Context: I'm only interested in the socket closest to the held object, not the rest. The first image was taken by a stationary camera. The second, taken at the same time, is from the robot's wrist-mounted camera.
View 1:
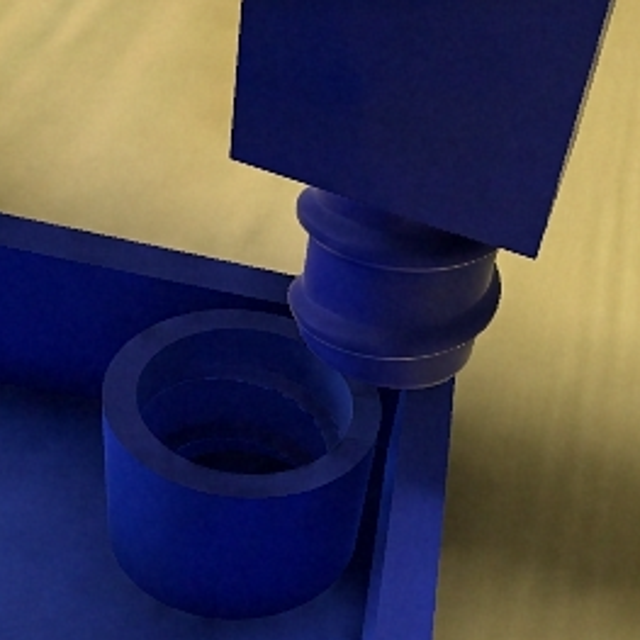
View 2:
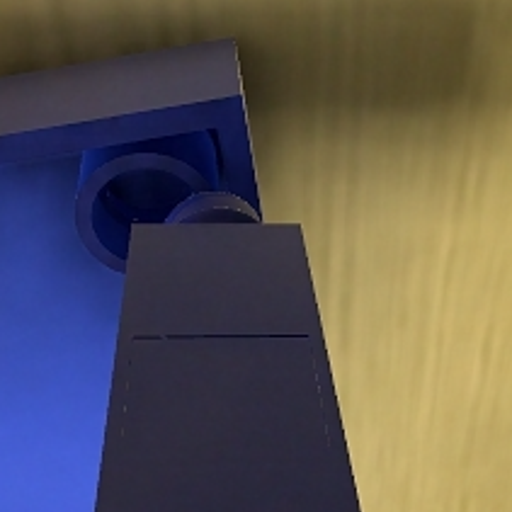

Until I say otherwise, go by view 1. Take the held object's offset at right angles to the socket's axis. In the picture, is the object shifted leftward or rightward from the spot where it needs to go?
It's shifted rightward.
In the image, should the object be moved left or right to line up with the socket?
Left
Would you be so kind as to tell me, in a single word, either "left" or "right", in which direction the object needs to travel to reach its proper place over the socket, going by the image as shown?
left
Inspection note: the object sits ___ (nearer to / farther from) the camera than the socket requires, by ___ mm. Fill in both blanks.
Farther from, 0.9 mm
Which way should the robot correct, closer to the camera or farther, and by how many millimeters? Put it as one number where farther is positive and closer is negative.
-0.9 mm
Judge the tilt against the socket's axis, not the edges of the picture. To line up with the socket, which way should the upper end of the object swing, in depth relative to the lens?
Toward the lens
